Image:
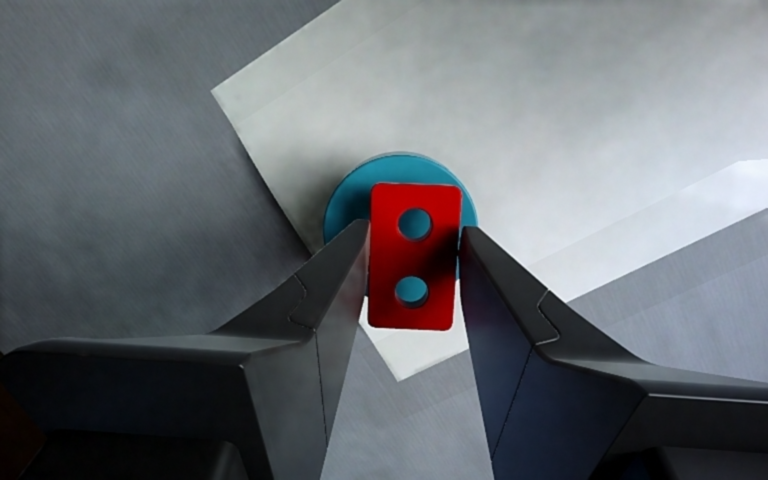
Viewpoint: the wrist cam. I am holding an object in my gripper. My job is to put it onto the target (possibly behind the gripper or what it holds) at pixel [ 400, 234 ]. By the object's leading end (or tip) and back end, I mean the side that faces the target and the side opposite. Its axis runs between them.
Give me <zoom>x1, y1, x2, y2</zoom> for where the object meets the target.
<zoom>260, 130, 550, 420</zoom>
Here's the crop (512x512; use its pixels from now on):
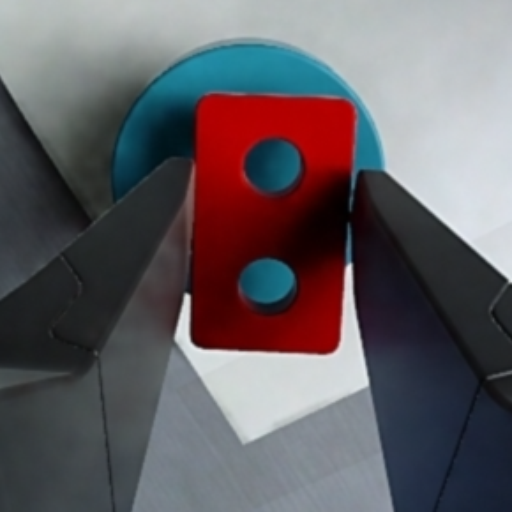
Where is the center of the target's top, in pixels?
(247, 184)
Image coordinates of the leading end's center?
(268, 219)
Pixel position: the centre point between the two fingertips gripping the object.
(266, 191)
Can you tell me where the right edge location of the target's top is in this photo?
(387, 173)
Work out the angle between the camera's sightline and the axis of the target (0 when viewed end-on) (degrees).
17
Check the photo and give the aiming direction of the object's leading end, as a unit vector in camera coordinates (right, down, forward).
[0.03, -0.19, 0.98]
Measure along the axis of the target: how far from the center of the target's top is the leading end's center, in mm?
11.1 mm
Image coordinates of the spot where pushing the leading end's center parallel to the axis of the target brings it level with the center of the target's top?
(266, 199)
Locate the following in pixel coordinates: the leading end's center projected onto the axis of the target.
(248, 203)
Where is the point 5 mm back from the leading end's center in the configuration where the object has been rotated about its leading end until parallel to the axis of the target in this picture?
(269, 229)
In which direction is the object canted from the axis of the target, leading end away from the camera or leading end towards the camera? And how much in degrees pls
7° away
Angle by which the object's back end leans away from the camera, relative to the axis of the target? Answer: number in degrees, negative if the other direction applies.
-7
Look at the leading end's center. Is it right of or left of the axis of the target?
right
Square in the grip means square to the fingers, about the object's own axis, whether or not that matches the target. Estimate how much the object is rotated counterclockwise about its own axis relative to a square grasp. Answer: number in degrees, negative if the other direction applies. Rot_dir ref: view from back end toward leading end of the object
1
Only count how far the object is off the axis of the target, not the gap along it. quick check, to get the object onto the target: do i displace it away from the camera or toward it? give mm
toward the camera, 3.2 mm
